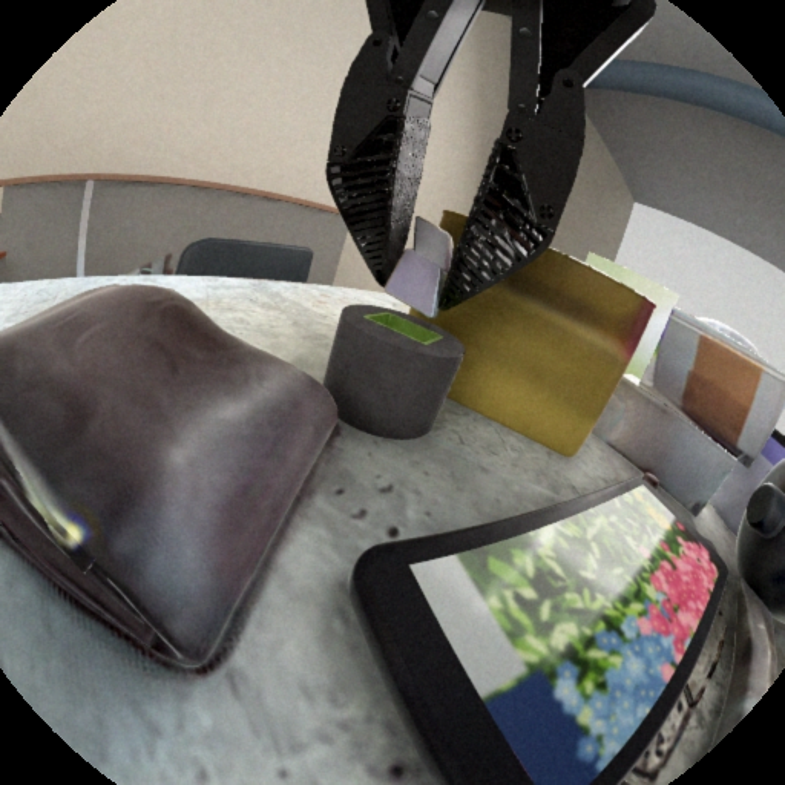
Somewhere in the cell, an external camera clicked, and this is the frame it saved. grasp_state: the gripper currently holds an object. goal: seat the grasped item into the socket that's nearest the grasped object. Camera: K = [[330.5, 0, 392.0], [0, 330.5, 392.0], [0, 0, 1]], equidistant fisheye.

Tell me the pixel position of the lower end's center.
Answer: [410, 305]
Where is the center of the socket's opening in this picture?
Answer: [405, 326]
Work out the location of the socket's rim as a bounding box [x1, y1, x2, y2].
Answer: [367, 313, 440, 342]
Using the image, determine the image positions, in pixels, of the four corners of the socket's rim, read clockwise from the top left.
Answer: [367, 317], [390, 313], [440, 335], [423, 342]
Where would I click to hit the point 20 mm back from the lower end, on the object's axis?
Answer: [434, 263]
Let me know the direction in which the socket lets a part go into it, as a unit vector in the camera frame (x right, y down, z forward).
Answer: [-0.30, 0.85, 0.43]
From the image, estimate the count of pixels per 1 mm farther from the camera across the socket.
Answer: 0.6
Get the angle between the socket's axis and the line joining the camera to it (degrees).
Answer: 76
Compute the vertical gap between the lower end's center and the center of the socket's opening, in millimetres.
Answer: 8
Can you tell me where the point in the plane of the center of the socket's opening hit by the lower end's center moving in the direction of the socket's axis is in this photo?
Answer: [404, 324]
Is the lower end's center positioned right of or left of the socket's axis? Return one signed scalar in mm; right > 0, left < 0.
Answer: -1
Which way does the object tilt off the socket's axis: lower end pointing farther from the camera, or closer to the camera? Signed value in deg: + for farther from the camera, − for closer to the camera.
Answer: -7
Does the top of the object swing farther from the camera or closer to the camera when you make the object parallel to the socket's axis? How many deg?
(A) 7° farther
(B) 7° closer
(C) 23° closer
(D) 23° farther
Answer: B
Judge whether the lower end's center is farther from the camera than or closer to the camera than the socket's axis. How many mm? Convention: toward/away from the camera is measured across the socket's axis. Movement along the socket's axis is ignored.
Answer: Hard to tell from this view: probably between 4 mm closer and 8 mm farther. I'd look again from closer, or from another side.
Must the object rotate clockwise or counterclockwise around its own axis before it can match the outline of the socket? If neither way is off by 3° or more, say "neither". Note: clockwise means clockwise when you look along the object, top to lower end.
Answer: clockwise
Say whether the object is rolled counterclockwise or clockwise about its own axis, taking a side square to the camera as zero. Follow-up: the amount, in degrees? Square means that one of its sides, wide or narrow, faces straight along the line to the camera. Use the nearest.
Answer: 11° clockwise
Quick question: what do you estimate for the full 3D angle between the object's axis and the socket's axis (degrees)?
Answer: 12
